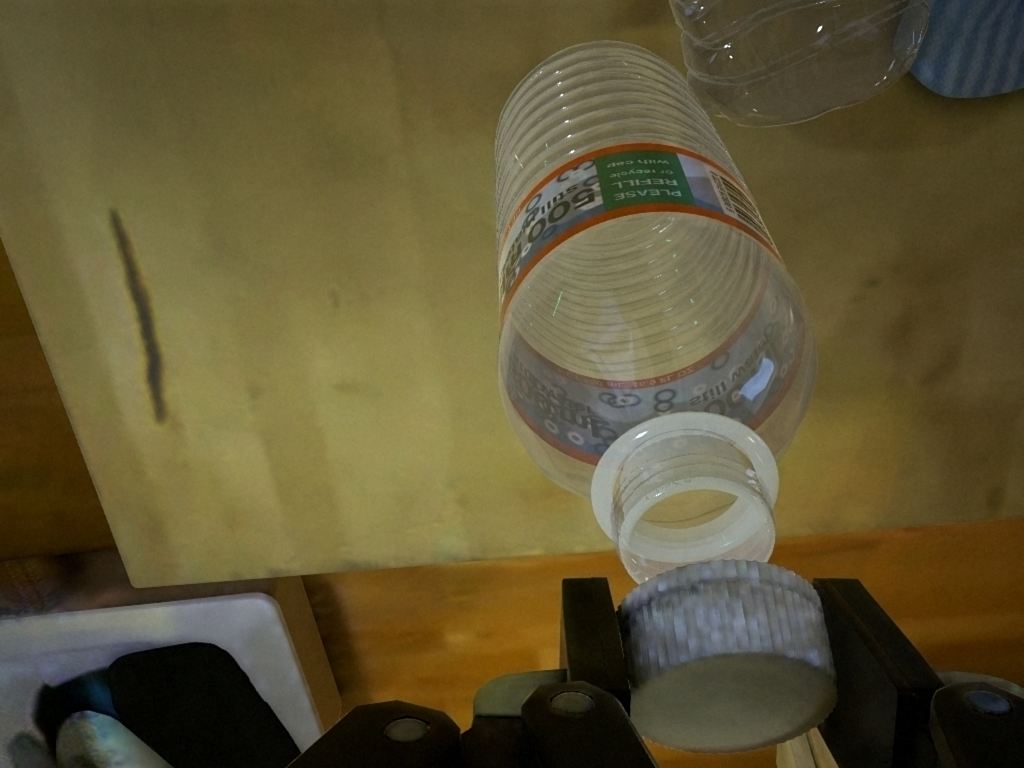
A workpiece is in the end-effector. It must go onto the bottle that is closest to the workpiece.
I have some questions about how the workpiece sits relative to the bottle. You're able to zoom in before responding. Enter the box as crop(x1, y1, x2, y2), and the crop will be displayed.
crop(570, 410, 910, 750)
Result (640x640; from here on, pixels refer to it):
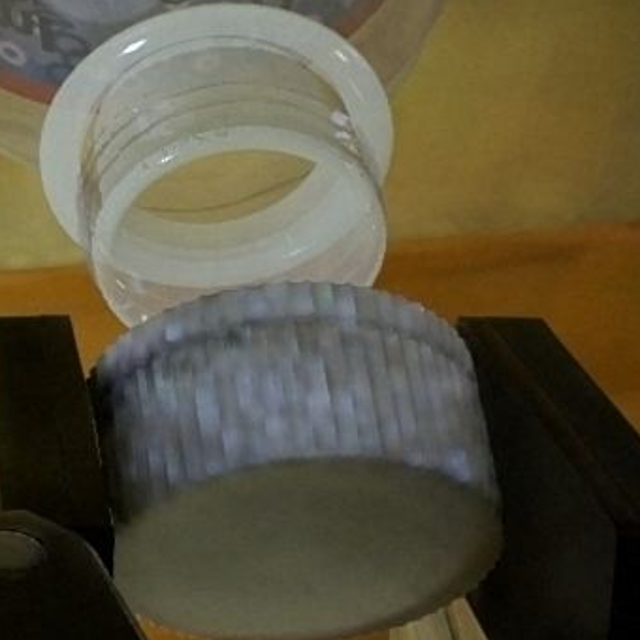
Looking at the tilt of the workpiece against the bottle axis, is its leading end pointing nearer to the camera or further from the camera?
Nearer
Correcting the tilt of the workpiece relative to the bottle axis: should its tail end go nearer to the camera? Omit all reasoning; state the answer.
Yes
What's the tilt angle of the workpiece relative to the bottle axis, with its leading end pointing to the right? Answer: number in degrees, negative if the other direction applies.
+3
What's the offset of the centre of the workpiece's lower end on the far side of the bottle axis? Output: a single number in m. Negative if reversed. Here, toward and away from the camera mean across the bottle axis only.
0.000
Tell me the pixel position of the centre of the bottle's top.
[239, 252]
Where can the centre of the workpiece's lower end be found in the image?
[274, 389]
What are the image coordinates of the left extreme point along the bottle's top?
[95, 282]
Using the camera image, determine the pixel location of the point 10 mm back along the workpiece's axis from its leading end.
[293, 504]
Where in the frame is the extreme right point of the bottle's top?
[387, 222]
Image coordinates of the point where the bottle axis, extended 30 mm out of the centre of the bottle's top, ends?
[302, 522]
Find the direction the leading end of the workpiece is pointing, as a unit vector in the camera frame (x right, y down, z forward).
[-0.01, -0.72, 0.70]
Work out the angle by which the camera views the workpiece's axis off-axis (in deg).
59
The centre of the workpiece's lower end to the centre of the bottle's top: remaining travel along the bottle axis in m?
0.017 m
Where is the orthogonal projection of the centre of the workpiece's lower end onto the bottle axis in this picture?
[272, 392]
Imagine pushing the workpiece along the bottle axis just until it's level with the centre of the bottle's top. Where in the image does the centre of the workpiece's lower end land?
[241, 249]
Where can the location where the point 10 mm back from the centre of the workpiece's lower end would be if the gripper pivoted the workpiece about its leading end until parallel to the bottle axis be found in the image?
[296, 484]
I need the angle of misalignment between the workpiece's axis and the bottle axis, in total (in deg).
14
